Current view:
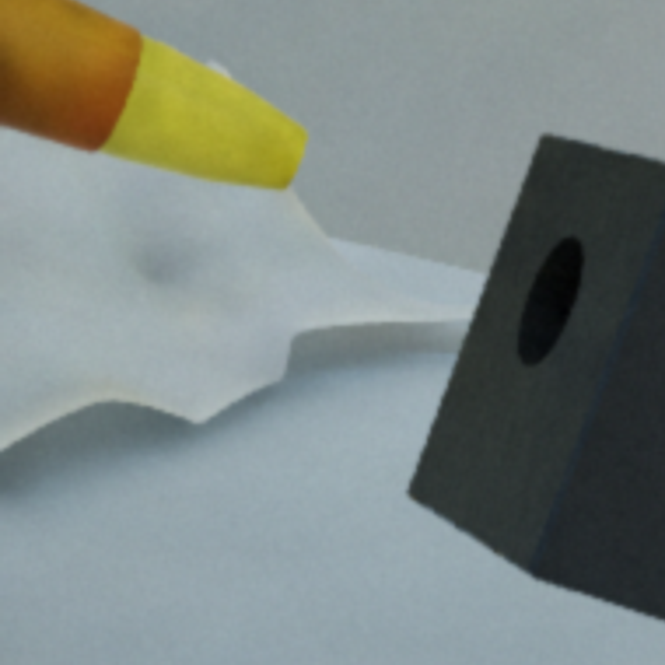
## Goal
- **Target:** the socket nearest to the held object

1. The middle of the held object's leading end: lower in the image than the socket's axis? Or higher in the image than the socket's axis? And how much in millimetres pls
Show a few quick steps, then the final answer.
Leading end at (298, 161), socket at (550, 301)
Gap along the axis ≈ 23.1 mm
Pushed straight in, it lands at (565, 263)
Its miss has a component of 40.7 px toward the top of the picture
Scale that way ≈ 12.51 px/mm
Offset = 40.7 / 12.51 = 3.3 mm
=> 3.3 mm higher

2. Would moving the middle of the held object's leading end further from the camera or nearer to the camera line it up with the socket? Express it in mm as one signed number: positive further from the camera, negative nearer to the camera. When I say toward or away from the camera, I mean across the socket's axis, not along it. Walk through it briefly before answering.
Leading end at (298, 161), socket at (550, 301)
Gap along the axis ≈ 23.1 mm
Pushed straight in, it lands at (565, 263)
Its miss has a component of 1.3 px nearer to the camera
Scale that way ≈ 4.16 px/mm
Offset = 1.3 / 4.16 = 0.3 mm
=> +0.3
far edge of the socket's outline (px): (529, 292)
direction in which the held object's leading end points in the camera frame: [0.84, 0.32, 0.43]
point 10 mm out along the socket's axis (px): (437, 258)
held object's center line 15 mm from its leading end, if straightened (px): (113, 91)
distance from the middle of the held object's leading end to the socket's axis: 3.3 mm
